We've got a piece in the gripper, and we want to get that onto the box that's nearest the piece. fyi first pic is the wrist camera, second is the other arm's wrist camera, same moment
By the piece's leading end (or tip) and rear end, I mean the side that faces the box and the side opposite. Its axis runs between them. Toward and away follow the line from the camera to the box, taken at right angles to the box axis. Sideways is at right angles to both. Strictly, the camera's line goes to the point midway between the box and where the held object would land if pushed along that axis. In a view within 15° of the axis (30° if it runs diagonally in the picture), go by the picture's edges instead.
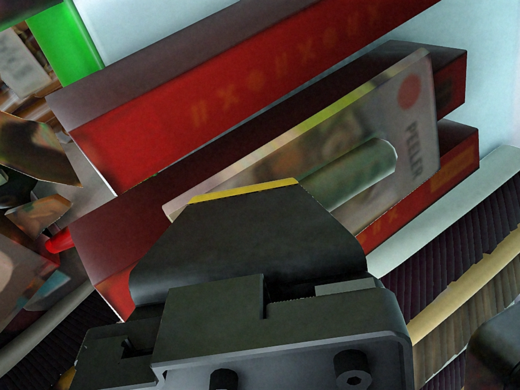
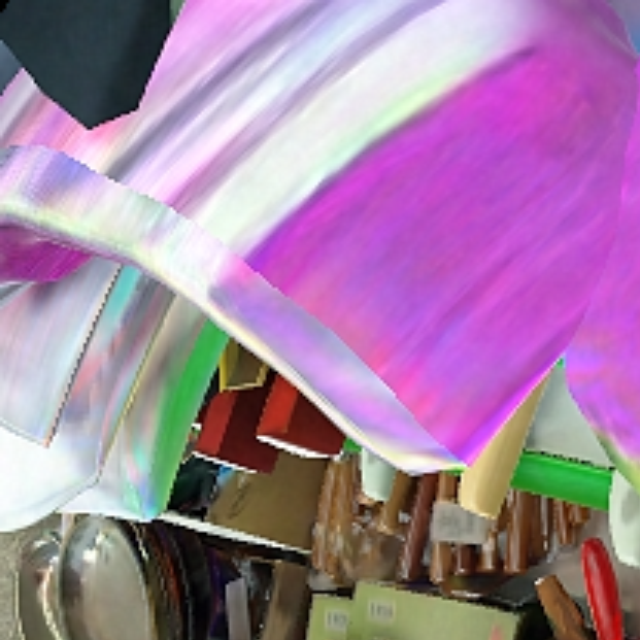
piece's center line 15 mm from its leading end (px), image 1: (347, 192)

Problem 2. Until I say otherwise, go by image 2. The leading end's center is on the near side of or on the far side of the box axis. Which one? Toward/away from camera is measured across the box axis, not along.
near side
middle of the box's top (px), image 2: (263, 294)
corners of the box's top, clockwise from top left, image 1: (93, 286), (467, 48), (467, 101), (130, 334)
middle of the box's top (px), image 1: (317, 175)
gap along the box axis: 3.1 mm
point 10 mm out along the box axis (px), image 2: (253, 288)
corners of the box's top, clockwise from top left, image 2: (320, 153), (349, 149), (217, 457), (192, 453)

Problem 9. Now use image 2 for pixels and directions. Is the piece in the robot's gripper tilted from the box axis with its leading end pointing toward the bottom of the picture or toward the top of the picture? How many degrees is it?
up, 1 degree

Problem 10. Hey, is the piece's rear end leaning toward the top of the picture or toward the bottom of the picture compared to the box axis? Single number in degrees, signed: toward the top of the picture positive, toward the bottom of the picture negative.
-1

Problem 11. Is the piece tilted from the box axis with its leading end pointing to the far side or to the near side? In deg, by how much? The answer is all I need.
0 degrees
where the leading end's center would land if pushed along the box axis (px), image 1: (320, 177)
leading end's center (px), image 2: (263, 290)
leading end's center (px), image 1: (325, 179)

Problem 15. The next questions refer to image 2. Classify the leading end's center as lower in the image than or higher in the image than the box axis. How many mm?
higher, 1.9 mm

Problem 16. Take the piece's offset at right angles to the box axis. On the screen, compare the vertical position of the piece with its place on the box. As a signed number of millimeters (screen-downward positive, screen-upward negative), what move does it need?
+1.9 mm
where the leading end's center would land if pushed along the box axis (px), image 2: (266, 292)
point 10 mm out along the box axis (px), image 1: (332, 183)
